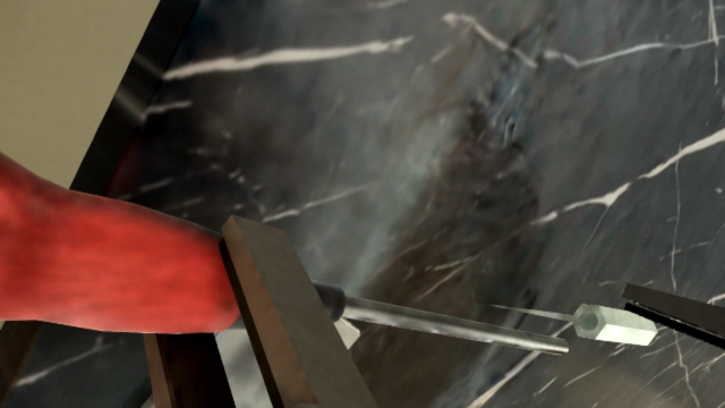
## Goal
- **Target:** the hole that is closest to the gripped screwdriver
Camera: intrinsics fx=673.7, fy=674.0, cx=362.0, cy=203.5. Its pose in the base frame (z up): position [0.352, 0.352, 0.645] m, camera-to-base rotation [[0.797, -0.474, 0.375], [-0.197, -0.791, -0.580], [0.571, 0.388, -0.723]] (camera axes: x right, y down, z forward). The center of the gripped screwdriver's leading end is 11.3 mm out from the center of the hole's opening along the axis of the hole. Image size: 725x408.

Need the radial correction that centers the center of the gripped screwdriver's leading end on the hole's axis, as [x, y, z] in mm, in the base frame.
[6.6, 7.1, -2.0]
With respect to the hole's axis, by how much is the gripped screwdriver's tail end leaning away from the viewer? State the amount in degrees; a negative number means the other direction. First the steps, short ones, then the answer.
If it were straight, the gripped screwdriver would be seen about 30° from end-on
It's seen about 32° from end-on
Its tail end leans 32 - 30 = 2° away from the viewer, so its leading end points toward the viewer
So: 2
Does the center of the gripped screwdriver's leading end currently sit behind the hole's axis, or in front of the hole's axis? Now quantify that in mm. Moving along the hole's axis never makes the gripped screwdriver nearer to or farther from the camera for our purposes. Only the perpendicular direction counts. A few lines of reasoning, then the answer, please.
Leading end at (562, 347), hole at (588, 321)
Gap along the axis ≈ 11.3 mm
Pushed straight in, it lands at (579, 349)
Its miss has a component of 6.1 px away from the viewer
Scale that way ≈ 2.74 px/mm
Offset = 6.1 / 2.74 = 2.2 mm
So: Behind, 2.2 mm
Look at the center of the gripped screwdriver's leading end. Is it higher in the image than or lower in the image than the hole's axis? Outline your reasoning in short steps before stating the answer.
Leading end at (562, 347), hole at (588, 321)
Gap along the axis ≈ 11.3 mm
Pushed straight in, it lands at (579, 349)
Its miss has a component of 28.8 px toward the bottom of the picture
Scale that way ≈ 2.98 px/mm
Offset = 28.8 / 2.98 = 9.7 mm
So: Lower
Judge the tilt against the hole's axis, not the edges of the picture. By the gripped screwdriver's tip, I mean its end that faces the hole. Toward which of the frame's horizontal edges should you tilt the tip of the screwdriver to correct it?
Toward the top edge
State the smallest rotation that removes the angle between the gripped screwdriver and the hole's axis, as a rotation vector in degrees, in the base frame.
[2, 3, 1]
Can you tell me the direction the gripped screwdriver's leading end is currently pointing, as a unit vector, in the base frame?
[0.71, -0.70, 0.06]
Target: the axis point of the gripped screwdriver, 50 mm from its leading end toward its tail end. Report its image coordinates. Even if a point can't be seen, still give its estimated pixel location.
(464, 328)
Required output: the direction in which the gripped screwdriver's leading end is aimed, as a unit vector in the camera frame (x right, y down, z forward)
[0.74, 0.24, 0.63]
